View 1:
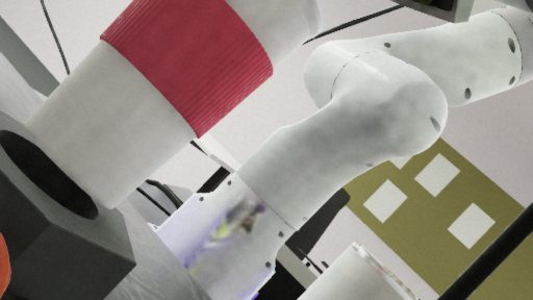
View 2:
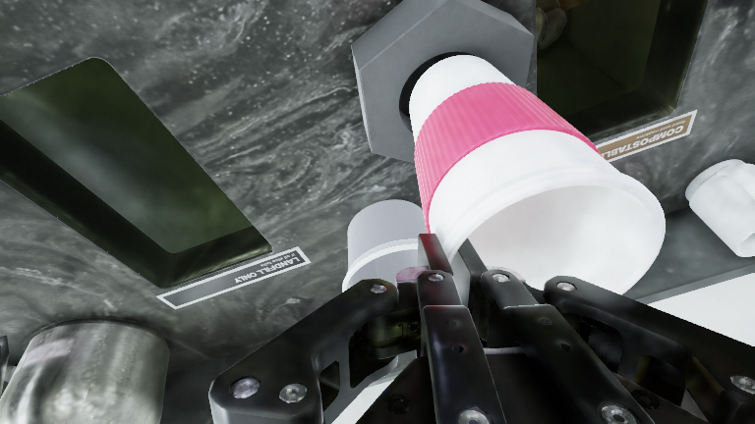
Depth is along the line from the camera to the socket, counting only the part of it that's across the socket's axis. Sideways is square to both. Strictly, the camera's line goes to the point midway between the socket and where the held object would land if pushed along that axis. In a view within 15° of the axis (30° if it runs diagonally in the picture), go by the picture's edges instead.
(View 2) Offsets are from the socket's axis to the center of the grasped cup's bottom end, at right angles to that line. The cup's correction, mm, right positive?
-5 mm
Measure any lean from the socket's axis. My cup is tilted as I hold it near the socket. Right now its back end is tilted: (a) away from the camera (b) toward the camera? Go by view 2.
b
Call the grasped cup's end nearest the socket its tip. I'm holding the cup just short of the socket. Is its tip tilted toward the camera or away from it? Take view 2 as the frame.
Away from the camera.
